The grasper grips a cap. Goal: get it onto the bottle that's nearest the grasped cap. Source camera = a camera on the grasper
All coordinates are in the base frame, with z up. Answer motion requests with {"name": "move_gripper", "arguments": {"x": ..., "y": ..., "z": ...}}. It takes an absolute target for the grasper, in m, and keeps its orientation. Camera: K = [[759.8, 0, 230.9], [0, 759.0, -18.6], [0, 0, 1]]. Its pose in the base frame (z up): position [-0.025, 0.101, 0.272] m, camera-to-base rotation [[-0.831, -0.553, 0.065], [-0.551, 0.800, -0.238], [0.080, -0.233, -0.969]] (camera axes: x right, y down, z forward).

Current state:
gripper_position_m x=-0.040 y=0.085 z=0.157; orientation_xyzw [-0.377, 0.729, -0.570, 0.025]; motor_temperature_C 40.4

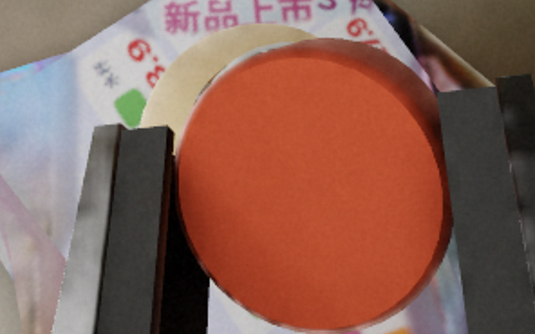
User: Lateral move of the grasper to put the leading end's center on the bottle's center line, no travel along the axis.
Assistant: {"name": "move_gripper", "arguments": {"x": -0.035, "y": 0.085, "z": 0.157}}

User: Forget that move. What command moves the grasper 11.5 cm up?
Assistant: {"name": "move_gripper", "arguments": {"x": -0.040, "y": 0.085, "z": 0.272}}
